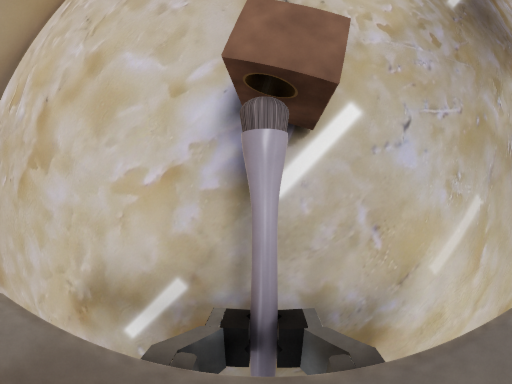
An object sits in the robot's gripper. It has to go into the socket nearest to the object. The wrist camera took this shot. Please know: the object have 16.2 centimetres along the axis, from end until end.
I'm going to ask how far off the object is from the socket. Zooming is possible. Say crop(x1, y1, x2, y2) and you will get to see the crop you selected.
crop(50, 0, 340, 290)
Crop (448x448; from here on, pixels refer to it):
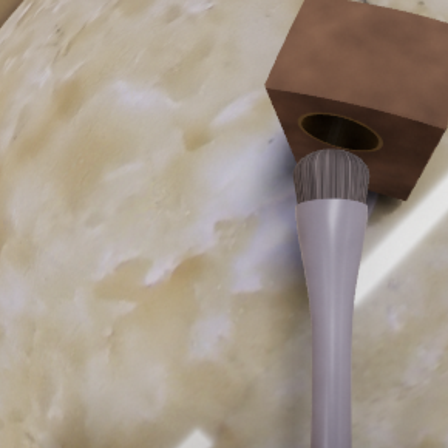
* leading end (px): [330, 152]
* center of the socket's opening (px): [339, 133]
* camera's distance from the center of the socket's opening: 8.6 cm
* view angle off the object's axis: 67°
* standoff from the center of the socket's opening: 6 mm
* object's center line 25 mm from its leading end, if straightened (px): [298, 256]

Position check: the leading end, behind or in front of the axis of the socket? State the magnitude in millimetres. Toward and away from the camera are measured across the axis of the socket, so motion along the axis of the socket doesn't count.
in front, 2 mm

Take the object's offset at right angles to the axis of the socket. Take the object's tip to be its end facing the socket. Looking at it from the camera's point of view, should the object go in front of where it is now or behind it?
behind

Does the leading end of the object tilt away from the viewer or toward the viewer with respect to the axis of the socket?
away

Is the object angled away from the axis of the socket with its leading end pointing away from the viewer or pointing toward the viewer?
away

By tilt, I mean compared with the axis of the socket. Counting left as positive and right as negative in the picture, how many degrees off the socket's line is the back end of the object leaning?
-16°

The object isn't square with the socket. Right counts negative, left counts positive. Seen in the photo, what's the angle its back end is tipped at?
-16°
